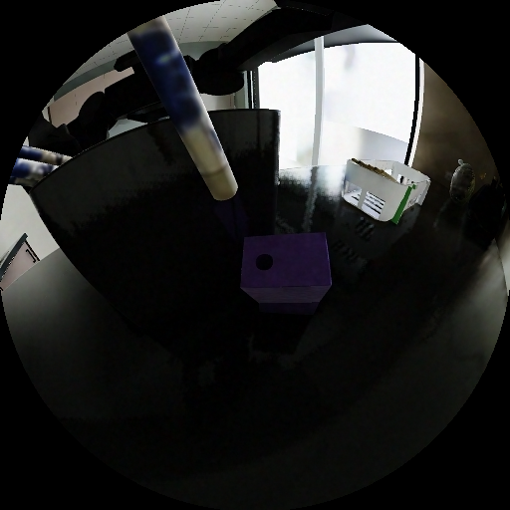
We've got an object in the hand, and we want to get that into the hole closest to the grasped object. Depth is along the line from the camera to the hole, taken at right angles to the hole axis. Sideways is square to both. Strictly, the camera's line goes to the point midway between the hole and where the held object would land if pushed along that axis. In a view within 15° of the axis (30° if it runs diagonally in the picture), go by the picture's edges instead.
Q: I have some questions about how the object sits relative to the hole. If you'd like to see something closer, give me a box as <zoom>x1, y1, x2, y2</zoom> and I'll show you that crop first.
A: <zoom>110, 120, 340, 350</zoom>
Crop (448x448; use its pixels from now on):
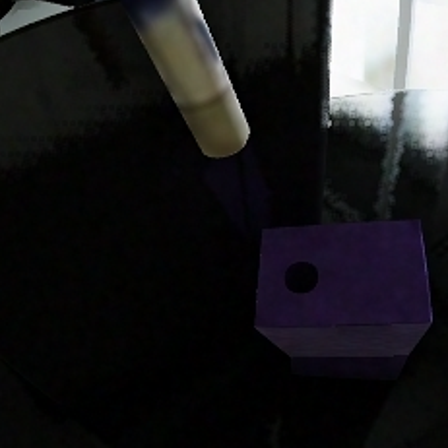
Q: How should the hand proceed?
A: Tilt the object's back end 5° nearer to the camera, pivoting on its leading end. Shift the object 0.16 cm to the right and 0.55 cm nearer to the camera. Then guide it straight in.
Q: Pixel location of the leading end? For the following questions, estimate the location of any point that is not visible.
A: [227, 144]
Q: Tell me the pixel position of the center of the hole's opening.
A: [301, 277]
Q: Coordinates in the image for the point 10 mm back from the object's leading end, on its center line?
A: [200, 88]
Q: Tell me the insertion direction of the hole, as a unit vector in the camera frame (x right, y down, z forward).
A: [0.22, 0.42, 0.88]
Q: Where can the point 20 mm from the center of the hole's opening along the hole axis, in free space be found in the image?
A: [282, 235]
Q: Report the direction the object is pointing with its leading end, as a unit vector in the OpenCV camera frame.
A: [0.24, 0.49, 0.84]
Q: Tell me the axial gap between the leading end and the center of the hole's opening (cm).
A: 3.99 cm
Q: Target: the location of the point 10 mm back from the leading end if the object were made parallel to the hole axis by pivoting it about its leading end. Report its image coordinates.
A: [201, 91]
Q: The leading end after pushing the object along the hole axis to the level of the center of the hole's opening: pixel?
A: [286, 261]
